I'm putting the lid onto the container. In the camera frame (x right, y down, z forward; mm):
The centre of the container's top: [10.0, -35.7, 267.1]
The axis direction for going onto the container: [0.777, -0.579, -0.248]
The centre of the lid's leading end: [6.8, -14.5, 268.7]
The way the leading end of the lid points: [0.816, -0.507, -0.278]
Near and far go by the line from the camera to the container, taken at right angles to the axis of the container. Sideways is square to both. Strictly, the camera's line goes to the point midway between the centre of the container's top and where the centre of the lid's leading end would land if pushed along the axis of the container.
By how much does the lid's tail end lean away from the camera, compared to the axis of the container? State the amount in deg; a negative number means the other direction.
2
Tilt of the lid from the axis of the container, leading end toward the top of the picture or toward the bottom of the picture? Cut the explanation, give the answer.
down
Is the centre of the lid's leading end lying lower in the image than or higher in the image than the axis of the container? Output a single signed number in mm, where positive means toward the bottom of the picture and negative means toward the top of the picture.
14.9
